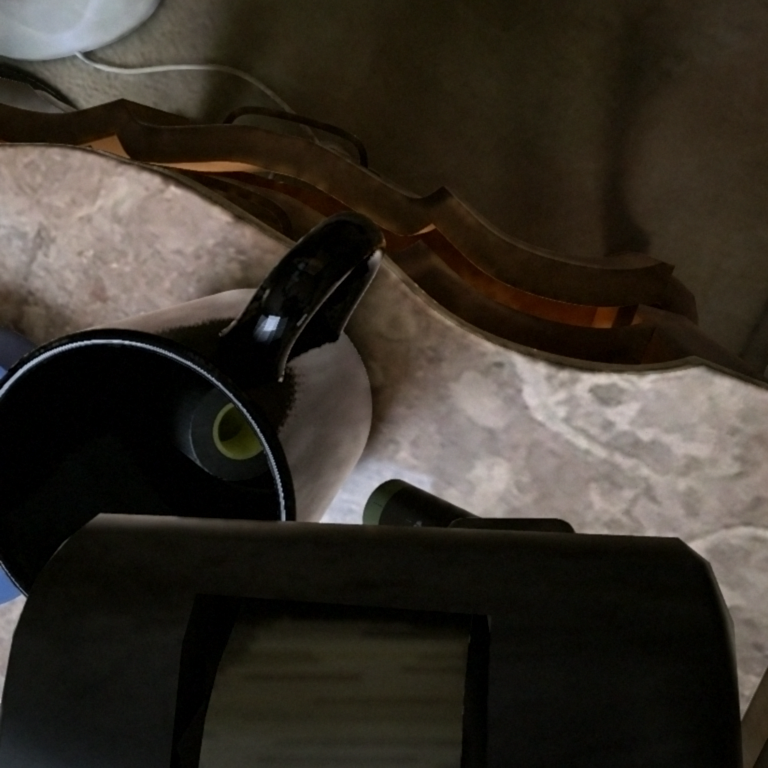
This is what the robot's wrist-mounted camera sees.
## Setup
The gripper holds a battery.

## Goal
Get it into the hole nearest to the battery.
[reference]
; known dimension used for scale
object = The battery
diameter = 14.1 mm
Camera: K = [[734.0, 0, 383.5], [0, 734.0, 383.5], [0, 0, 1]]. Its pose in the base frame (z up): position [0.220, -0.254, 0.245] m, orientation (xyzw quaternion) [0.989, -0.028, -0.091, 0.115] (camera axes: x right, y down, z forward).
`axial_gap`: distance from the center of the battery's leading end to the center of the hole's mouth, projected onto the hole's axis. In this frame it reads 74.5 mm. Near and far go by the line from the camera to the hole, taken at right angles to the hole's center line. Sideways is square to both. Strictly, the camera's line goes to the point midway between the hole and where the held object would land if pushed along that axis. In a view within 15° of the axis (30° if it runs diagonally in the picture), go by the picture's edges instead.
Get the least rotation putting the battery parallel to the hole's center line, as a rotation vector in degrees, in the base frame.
[-4, -9, 4]
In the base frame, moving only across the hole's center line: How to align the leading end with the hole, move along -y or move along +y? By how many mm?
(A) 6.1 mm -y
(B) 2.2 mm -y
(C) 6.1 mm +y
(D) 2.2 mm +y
D
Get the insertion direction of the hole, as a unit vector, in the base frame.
[-0.66, 0.00, -0.75]
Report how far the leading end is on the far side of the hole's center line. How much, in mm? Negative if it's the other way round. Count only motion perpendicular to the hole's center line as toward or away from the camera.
3.6
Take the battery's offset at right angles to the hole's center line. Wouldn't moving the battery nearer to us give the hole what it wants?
Yes
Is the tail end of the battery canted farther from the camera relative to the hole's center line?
Yes
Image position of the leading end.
[383, 507]
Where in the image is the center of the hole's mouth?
[243, 429]
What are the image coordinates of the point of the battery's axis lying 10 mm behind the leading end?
[415, 524]
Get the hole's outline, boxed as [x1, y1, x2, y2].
[217, 403, 267, 454]
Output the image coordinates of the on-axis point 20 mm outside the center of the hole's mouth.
[269, 444]
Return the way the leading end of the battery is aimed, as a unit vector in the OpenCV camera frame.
[-0.65, -0.22, 0.73]
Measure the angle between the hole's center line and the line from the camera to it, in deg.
24°
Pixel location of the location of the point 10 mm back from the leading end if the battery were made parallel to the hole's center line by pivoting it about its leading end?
[409, 522]
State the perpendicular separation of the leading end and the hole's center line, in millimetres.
3.6 mm
